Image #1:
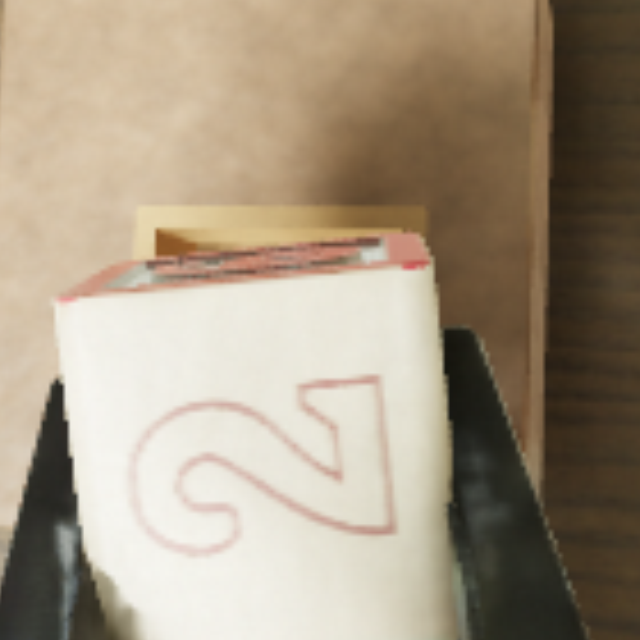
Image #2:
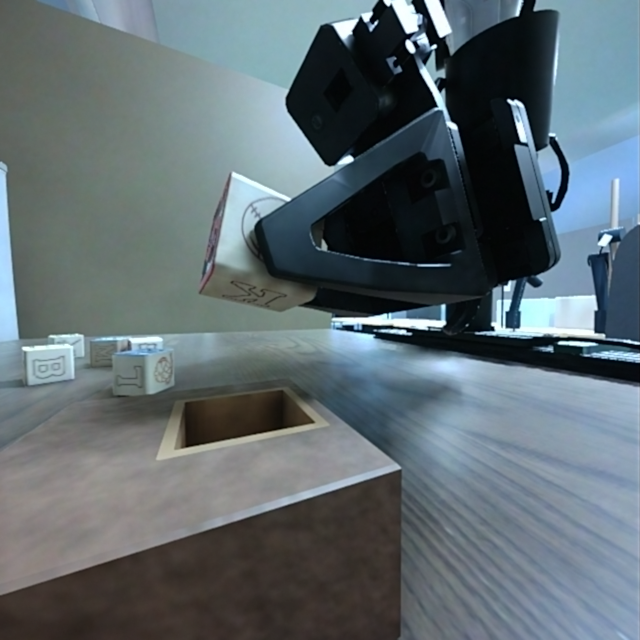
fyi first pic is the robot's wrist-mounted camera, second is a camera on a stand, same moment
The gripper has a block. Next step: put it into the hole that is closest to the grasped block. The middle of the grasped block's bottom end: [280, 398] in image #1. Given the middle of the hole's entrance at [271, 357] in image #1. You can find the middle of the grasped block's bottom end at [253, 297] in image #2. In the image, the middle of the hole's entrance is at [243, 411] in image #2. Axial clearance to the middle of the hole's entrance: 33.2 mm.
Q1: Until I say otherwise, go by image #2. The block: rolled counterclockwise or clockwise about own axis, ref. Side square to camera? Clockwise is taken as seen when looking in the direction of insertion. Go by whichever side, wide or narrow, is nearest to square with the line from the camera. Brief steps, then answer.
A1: Across its leading end, its midline runs from [203, 285] to [295, 307]
Square to the camera, that would run from [203, 288] to [299, 305]
So it's rolled about 15° counterclockwise
Answer: counterclockwise
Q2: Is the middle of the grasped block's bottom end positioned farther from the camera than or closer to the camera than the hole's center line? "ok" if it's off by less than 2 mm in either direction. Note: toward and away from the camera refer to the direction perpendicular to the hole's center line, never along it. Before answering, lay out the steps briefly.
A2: Image #2: leading end at [253, 297], hole at [243, 411]
Image #1: leading end at [280, 398], hole at [271, 357]
Let g be the gap along the axis, d the offset away from image #2's camera, and s the offset to the right in image #2
s ≈ 3.3 mm
In image #2 it looks 34.5 mm out along the axis: 0.94 g + 0.35 d - 0.01 s = 34.5
In image #1 it looks -1.4 mm out along the axis: 0.24 g - 0.97 d + 0.05 s = -1.4
Solving: g = 33.1 mm, d = 9.8 mm
Answer: farther
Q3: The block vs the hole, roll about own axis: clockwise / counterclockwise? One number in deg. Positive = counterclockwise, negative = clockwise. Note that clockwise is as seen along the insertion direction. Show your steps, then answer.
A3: Across its leading end, its midline runs from [203, 285] to [295, 307]
Matched to the hole, that would run from [202, 286] to [297, 306]
So it's rolled about 7° counterclockwise
Answer: 7
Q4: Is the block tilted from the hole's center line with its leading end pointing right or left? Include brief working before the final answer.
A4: Leading end at [253, 297]
30 mm back along its center line: [266, 214]
If it were straight, that would be at [252, 202]
The difference has a component of 15.0 px right
At about 3.1 px/mm, that's 15.0 / 3.1 = 4.8 mm
Its back end leans asin(4.8 / 30) = 9° that way, so its leading end points left
Answer: left
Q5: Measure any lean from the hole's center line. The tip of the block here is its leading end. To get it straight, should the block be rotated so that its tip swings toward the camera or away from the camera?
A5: Away from the camera
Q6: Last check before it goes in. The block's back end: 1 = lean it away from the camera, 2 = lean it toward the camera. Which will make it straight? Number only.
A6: 2
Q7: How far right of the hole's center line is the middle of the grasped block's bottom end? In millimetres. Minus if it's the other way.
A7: 3.3
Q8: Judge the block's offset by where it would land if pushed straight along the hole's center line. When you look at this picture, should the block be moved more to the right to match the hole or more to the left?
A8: left
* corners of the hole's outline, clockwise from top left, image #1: [155, 227], [404, 230], [394, 498], [143, 480]
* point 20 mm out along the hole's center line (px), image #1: [227, 352]
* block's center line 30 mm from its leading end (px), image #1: [257, 474]
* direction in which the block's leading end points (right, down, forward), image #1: [0.13, -0.11, 0.99]
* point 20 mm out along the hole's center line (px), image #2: [242, 341]
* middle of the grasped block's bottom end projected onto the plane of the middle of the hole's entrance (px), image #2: [254, 399]
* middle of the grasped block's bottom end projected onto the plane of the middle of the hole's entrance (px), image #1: [343, 400]
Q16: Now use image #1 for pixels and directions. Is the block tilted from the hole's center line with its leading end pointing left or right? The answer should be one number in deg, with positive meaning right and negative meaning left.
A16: -10
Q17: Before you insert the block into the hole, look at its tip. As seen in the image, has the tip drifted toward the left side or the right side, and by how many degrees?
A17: The left side, 10 degrees
